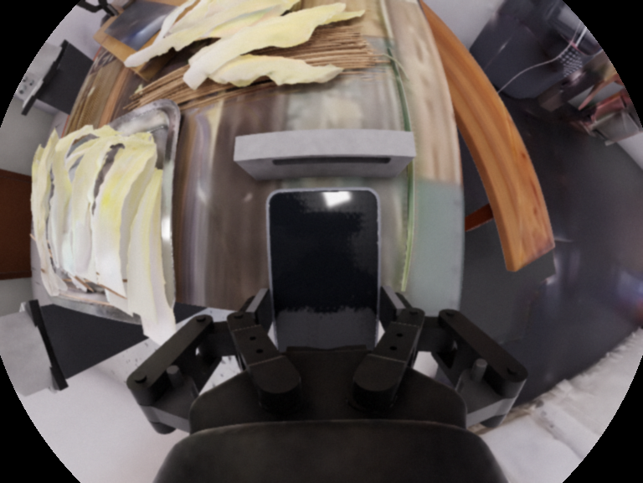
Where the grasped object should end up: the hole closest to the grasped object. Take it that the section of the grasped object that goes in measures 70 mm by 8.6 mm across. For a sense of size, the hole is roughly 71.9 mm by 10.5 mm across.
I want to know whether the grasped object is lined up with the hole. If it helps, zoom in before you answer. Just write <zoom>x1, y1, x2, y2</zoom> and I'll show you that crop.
<zoom>180, 60, 510, 390</zoom>
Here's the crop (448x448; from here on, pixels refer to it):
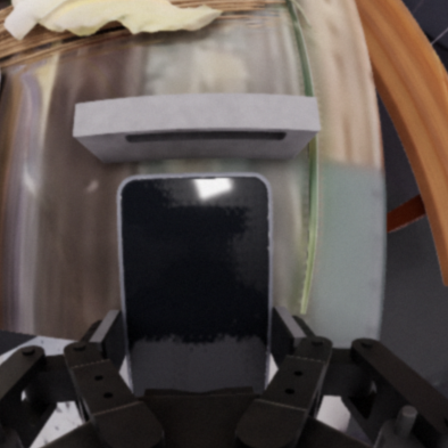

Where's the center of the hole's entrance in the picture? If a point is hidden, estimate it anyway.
[205, 135]

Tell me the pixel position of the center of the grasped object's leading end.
[194, 173]

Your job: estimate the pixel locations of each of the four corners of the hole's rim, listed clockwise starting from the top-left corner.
[122, 135], [288, 132], [282, 140], [128, 142]

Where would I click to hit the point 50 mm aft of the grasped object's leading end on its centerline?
[196, 283]

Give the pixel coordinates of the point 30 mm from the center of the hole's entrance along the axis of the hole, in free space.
[207, 202]

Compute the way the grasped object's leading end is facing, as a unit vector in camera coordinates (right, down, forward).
[-0.02, -1.00, -0.07]

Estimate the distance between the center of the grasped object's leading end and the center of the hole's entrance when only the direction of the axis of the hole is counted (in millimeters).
16 mm

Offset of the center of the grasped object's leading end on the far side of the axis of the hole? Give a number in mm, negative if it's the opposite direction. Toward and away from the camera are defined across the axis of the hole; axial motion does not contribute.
+7

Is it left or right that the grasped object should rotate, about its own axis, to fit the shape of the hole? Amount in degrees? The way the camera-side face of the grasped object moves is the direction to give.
Left, 2 degrees

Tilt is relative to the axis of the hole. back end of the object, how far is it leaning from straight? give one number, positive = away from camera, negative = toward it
+5°
